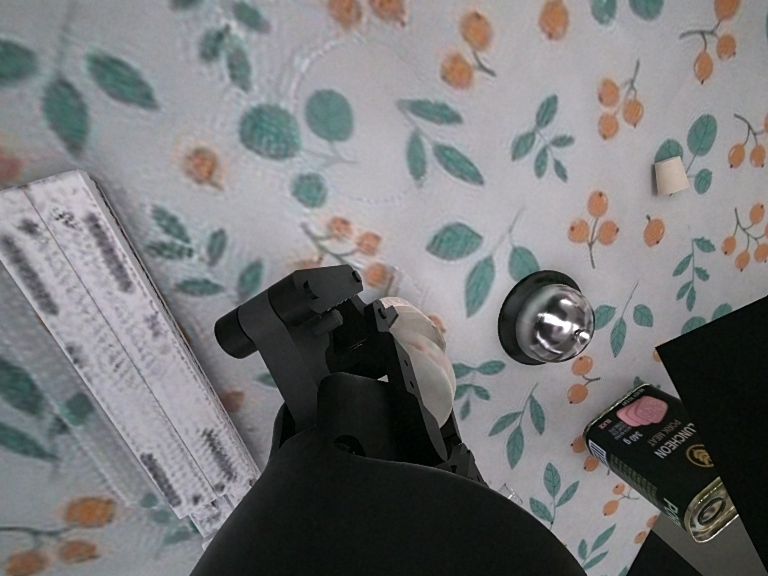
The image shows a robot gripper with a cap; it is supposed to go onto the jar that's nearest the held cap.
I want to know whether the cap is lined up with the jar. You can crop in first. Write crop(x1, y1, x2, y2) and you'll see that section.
crop(250, 250, 470, 470)
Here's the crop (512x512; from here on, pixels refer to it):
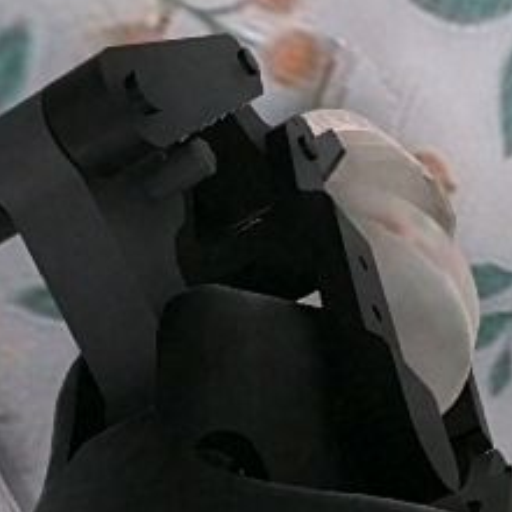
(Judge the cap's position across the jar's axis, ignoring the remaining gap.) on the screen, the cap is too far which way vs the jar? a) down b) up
b
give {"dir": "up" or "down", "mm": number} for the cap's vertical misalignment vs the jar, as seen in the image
{"dir": "up", "mm": 3}
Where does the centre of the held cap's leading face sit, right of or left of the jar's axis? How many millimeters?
Left, 16 mm
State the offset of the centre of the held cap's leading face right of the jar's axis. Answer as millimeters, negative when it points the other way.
-16
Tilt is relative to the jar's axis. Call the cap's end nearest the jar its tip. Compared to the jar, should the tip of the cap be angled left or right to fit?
Left.
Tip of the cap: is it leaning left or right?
Right.
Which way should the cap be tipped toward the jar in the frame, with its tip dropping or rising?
dropping
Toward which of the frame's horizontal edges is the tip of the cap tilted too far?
Toward the top edge
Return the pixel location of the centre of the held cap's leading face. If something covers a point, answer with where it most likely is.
(350, 295)
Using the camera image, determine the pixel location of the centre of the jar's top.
(371, 241)
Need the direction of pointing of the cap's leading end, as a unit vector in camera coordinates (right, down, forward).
[0.30, -0.32, 0.90]
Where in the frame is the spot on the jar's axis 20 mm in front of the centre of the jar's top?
(398, 275)
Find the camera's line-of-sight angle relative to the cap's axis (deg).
37°
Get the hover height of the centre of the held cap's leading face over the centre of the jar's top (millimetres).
32 mm
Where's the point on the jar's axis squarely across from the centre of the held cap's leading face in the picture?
(417, 298)
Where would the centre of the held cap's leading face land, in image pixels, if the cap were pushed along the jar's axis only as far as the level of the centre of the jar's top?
(314, 237)
